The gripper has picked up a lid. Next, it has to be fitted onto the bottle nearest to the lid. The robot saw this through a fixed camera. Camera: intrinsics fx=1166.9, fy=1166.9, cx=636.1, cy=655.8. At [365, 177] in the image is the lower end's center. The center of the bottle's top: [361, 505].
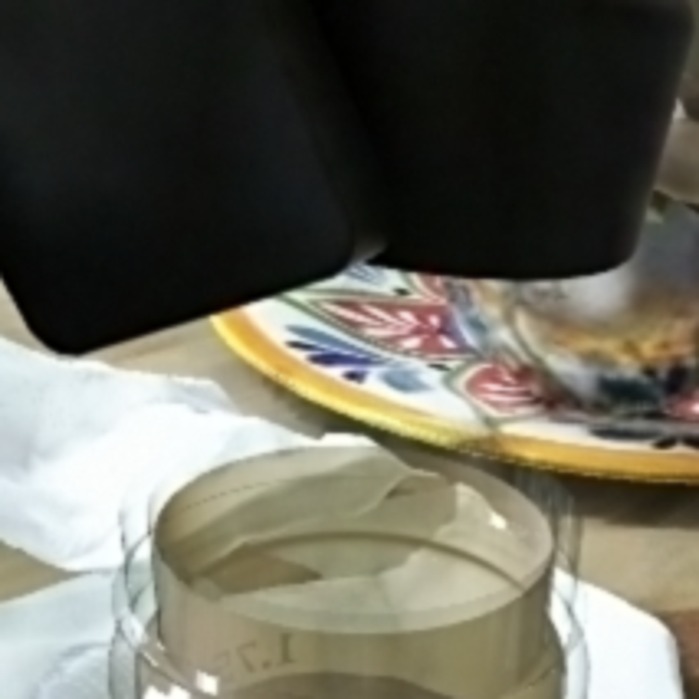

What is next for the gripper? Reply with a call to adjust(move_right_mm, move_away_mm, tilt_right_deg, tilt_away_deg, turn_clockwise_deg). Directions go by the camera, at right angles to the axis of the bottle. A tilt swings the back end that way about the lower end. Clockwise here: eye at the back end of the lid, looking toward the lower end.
adjust(0.0, -1.9, -6, 1, 0)
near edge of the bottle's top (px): [360, 630]
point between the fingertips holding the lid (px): [366, 243]
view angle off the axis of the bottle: 62°
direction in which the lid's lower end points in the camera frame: [-0.24, 0.81, 0.54]
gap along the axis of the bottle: 25.7 mm
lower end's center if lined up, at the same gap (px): [364, 183]
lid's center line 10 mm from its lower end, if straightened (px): [366, 22]
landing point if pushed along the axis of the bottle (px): [362, 495]
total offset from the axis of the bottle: 1.9 mm
